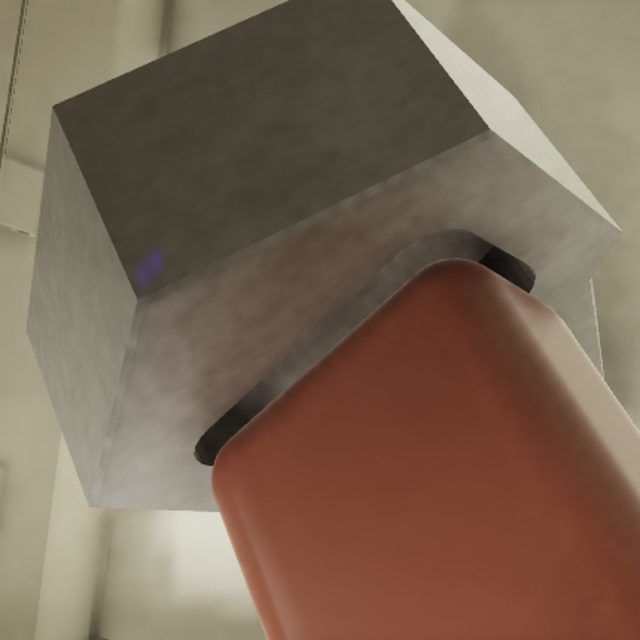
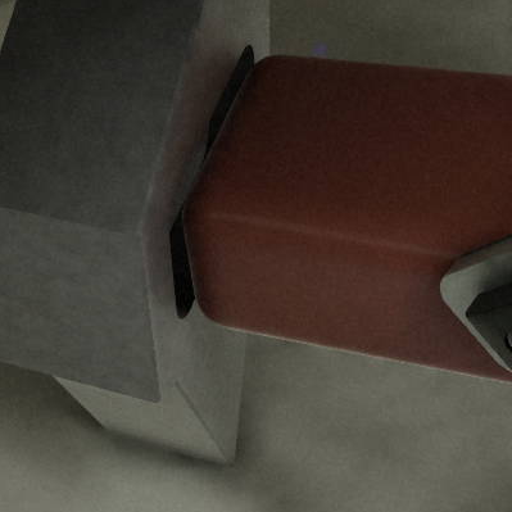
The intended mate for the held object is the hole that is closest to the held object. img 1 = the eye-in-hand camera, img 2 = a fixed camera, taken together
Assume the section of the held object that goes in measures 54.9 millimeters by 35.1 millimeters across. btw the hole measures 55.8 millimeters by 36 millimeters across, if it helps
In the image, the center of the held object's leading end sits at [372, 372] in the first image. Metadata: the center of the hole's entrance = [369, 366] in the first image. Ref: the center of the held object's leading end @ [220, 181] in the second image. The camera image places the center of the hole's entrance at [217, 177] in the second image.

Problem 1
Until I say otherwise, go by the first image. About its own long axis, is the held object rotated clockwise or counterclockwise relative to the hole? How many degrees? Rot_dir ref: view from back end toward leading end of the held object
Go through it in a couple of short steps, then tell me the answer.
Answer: Across its leading end, its midline runs from [268, 461] to [486, 274]
Matched to the hole, that would run from [270, 461] to [485, 273]
So it's rolled about 1° clockwise
So: clockwise, 1°
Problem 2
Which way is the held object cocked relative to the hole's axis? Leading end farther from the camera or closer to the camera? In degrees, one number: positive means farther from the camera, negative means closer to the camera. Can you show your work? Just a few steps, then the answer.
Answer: If it were straight, the held object would be seen about 63° from end-on
It's seen about 60° from end-on
Its back end leans 63 - 60 = 3° closer to the camera, so its leading end points farther from the camera
So: 3
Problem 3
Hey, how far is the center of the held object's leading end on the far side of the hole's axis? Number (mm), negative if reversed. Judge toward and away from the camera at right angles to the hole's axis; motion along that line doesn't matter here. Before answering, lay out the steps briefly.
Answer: The first image: leading end at [372, 372], hole at [369, 366]
The second image: leading end at [220, 181], hole at [217, 177]
Let g be the gap along the axis, d the offset away from the first image's camera, and s the offset to the right in the first image
s ≈ -0.1 mm
In the first image it looks 1.0 mm out along the axis: 0.89 g + 0.45 d = 1.0
In the second image it looks 0.6 mm across the axis (down is positive): 0.94 d - 0.35 s = 0.6
Solving: g = 0.8 mm, d = 0.6 mm
So: 0.6
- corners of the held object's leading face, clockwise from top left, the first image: [206, 448], [436, 243], [529, 299], [322, 472]
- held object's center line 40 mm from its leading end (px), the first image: [491, 600]
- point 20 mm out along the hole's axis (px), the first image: [429, 472]
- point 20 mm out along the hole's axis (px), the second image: [313, 196]
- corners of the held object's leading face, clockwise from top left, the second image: [248, 58], [259, 158], [191, 313], [173, 209]
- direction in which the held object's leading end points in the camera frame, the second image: [-0.91, -0.11, 0.40]
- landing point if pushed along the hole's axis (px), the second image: [217, 180]
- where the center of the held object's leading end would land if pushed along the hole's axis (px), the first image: [370, 368]
